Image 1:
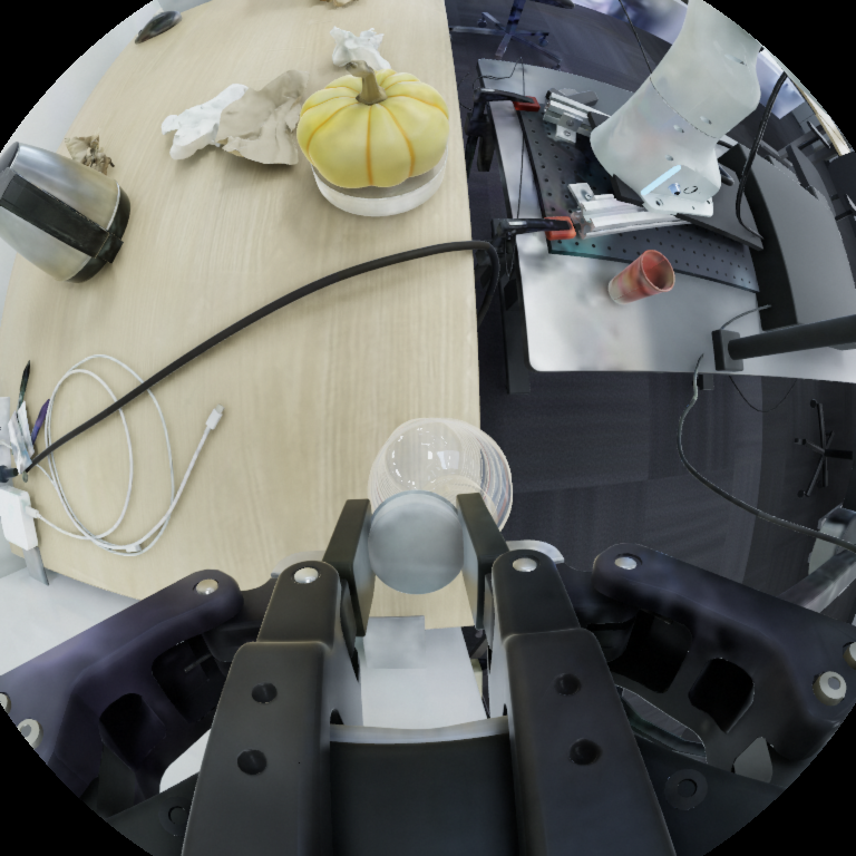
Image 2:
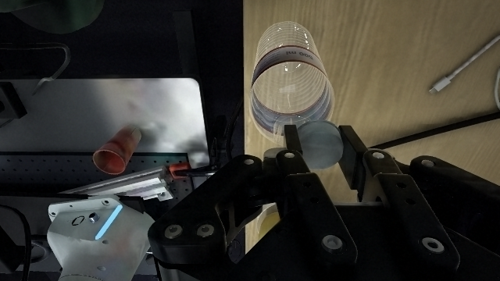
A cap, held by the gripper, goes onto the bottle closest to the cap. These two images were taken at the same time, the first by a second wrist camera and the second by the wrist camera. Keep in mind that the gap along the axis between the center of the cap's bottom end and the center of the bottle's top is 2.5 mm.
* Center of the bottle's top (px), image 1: (457, 523)
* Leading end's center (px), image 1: (416, 536)
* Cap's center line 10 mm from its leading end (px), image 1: (417, 549)
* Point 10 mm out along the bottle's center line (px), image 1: (463, 534)
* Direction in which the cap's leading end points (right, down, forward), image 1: [-0.05, -0.05, 1.00]
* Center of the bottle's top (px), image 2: (294, 140)
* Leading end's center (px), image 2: (316, 140)
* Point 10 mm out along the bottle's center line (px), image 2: (295, 150)
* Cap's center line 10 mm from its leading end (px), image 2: (319, 150)
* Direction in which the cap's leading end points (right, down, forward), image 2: [0.05, -0.56, 0.83]
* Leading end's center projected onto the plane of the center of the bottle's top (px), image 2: (316, 138)
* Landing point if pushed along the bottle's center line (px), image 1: (416, 534)

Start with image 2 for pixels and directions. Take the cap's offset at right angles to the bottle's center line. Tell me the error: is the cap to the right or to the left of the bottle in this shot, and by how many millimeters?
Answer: To the right, 13 millimeters

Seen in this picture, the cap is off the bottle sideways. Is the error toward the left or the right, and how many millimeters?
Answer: Toward the right, 13 mm

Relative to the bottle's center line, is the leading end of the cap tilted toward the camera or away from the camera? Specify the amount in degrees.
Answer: Away, 1°
